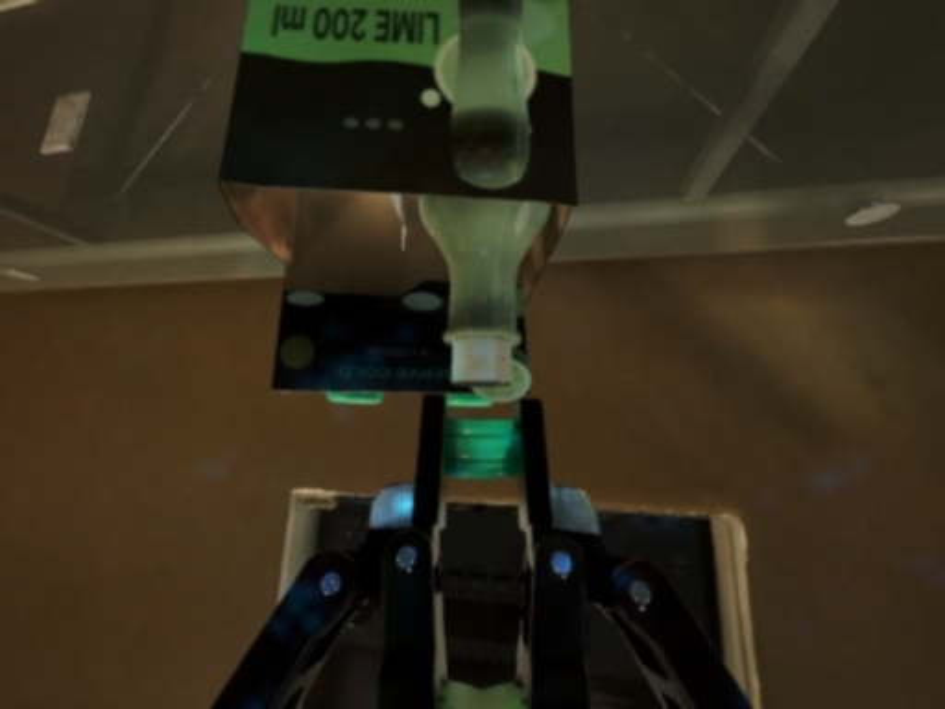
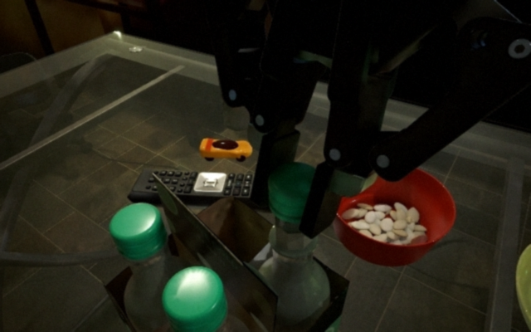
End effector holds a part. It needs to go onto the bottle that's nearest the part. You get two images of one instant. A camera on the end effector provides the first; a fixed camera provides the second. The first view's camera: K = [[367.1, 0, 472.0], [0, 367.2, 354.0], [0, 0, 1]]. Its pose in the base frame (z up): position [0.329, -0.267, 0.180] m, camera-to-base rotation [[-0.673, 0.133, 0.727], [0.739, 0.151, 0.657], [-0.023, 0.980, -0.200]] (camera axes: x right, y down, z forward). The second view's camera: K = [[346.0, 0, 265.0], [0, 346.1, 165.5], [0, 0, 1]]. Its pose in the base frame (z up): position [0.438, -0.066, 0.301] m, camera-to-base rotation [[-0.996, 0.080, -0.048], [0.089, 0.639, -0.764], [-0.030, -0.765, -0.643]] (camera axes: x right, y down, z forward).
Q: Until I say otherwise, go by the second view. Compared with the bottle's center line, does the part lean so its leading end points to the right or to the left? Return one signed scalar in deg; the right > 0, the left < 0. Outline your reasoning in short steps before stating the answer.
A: Leading end at (295, 203)
10 mm back along its center line: (295, 188)
If it were straight, that would be at (295, 188)
The difference has a component of 0.0 px to the left
At about 2.13 px/mm, that's 0.0 / 2.13 = 0.0 mm
Its back end leans asin(0.0 / 10) = 0° that way
=> 0
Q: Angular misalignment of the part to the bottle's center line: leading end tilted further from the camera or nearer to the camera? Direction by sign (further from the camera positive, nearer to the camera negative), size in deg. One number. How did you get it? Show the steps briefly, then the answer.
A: Leading end at (295, 203)
10 mm back along its center line: (295, 188)
If it were straight, that would be at (295, 188)
The difference has a component of 0.2 px nearer to the camera
At about 1.47 px/mm, that's 0.2 / 1.47 = 0.1 mm
Its back end leans asin(0.1 / 10) = 1° that way, so its leading end points further from the camera
=> 1
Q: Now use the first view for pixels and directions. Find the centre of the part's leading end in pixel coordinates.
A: (481, 419)
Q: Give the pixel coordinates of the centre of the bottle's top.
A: (481, 384)
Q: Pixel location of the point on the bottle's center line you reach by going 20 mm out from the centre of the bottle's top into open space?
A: (480, 446)
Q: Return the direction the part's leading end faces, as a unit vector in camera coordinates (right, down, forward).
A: [0.01, -0.98, 0.19]
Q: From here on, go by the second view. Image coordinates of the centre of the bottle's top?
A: (294, 218)
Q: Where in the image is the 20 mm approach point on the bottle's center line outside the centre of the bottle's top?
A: (295, 190)
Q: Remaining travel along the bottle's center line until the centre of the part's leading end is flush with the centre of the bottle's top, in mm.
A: 11.6 mm
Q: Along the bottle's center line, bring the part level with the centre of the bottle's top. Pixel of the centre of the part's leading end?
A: (294, 218)
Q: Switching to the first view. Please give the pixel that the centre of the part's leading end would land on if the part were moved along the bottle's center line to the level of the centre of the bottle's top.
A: (482, 384)
